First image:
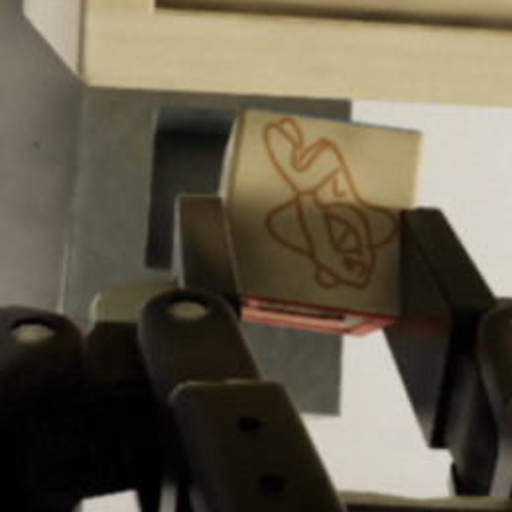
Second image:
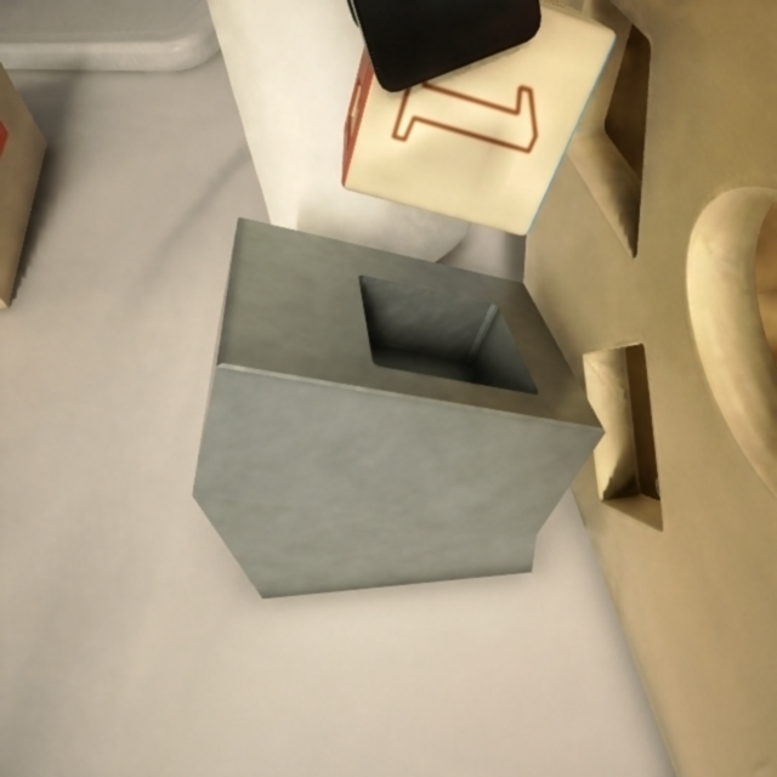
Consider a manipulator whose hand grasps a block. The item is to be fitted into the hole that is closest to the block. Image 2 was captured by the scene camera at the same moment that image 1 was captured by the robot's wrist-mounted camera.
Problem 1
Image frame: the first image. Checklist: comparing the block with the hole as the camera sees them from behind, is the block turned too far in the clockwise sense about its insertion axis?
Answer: Yes
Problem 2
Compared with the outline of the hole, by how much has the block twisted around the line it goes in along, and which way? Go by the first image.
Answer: Clockwise, 5°.
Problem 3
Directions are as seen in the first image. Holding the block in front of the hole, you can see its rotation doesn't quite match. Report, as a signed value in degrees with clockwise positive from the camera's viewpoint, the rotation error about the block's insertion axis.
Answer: +5 degrees
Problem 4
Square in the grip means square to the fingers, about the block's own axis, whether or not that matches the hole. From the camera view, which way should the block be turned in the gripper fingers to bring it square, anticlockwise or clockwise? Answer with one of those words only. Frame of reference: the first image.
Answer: anticlockwise
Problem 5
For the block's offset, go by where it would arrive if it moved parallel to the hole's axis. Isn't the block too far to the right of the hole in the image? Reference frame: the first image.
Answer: Yes
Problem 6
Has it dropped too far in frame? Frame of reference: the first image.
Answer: Yes
